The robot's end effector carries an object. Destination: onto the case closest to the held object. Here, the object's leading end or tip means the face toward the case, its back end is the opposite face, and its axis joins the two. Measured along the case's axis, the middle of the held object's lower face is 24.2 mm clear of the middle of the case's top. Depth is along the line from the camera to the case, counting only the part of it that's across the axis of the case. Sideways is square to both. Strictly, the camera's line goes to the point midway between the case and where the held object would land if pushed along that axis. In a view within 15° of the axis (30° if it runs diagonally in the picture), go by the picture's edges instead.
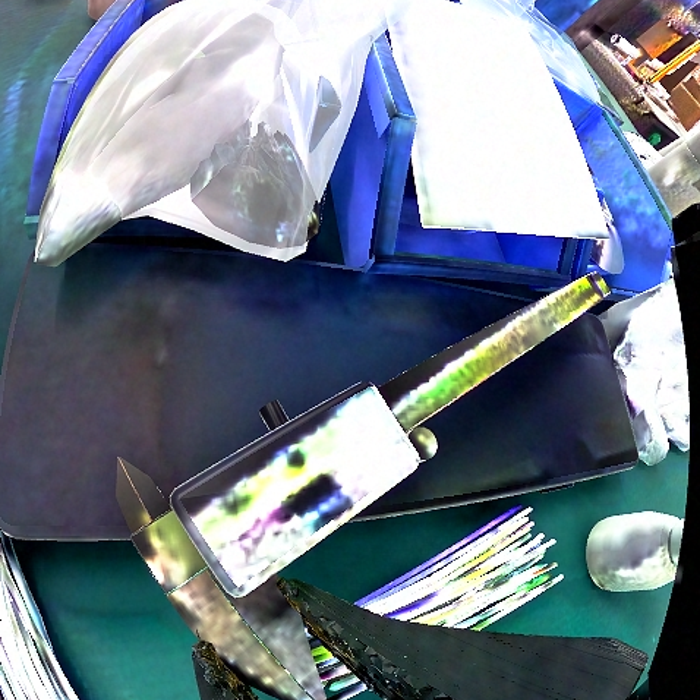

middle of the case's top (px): (405, 378)
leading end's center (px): (479, 371)
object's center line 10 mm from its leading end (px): (496, 361)
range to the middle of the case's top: 16.7 cm
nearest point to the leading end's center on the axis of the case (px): (437, 354)
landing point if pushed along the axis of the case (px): (445, 392)
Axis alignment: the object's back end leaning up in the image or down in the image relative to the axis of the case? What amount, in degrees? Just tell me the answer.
0 degrees
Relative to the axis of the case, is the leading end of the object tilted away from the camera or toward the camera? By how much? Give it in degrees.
0 degrees
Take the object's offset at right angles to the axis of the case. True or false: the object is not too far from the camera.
False
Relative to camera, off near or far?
Far
